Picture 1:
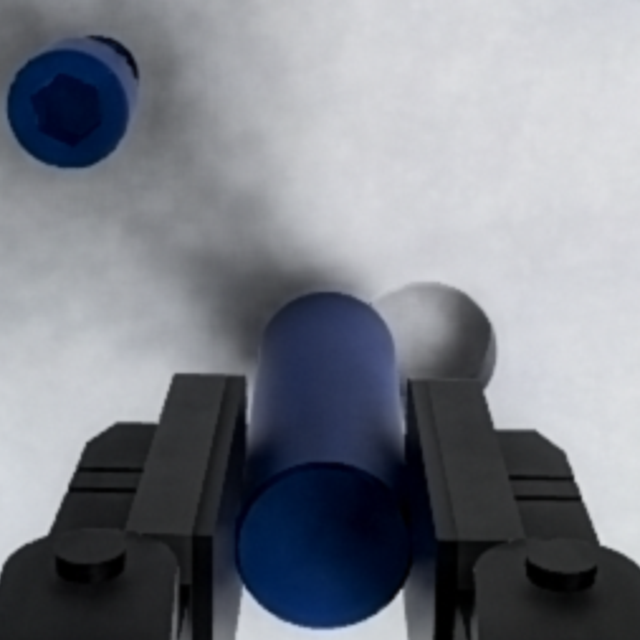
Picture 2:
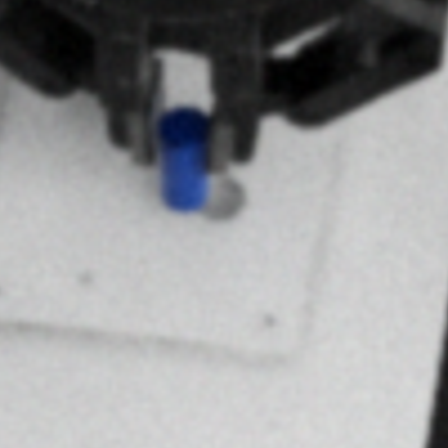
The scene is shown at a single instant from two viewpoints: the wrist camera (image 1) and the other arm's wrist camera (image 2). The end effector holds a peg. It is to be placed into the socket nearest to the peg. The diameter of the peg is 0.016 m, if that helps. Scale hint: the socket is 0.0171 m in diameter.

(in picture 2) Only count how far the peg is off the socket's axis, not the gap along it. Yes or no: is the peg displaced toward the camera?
No

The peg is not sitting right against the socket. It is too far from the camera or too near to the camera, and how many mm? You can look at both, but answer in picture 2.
Too far from the camera, by 1.4 mm.

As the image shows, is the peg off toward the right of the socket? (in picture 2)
No

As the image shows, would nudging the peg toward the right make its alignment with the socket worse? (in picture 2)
No
